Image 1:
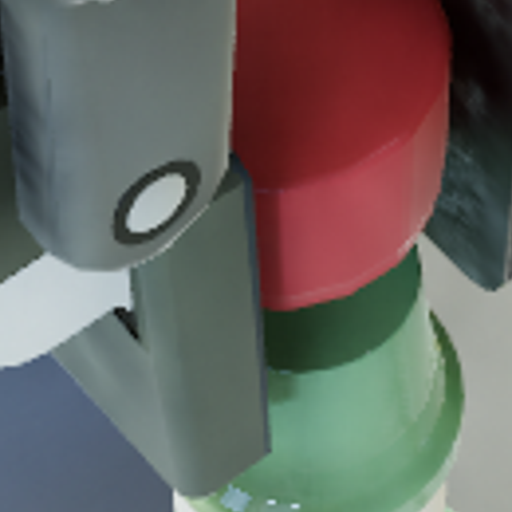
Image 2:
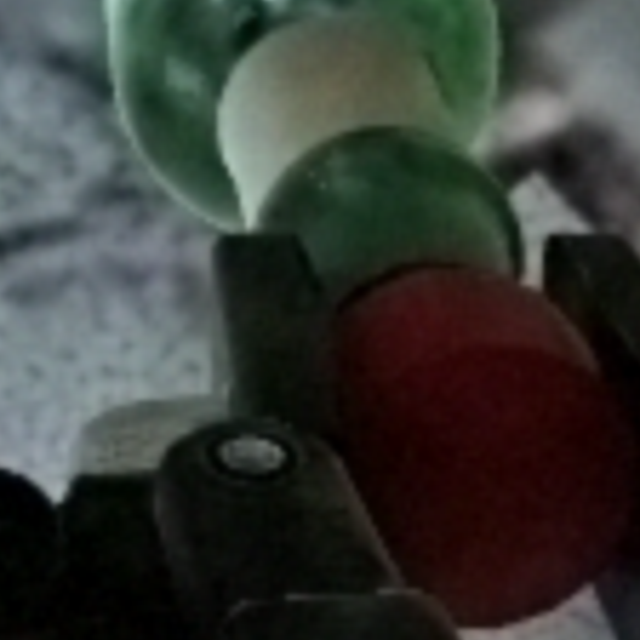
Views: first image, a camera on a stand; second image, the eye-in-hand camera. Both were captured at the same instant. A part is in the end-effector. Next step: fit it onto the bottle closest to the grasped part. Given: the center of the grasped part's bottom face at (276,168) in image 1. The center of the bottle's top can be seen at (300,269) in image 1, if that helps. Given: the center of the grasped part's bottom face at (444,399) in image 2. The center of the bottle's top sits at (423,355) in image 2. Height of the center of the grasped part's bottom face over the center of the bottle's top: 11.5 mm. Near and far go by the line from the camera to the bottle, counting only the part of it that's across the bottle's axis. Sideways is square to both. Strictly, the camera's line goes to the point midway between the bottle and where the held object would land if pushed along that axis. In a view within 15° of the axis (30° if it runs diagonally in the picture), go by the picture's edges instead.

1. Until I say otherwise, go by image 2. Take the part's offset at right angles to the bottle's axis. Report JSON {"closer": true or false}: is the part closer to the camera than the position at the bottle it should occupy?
{"closer": true}
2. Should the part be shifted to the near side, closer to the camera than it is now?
No
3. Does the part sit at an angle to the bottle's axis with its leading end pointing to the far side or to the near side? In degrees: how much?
Far side, 1°
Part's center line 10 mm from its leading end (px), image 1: (269,82)
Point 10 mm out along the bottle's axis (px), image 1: (297,193)
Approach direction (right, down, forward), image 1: [0.11, 0.56, 0.82]
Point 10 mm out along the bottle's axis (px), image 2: (444,410)
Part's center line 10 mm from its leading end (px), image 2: (468,461)
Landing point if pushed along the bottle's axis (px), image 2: (420,336)
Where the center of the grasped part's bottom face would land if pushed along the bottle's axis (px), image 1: (281,256)
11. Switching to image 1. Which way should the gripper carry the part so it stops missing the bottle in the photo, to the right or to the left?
It should carry it to the right.
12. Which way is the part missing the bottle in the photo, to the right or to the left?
It's missing it to the left.
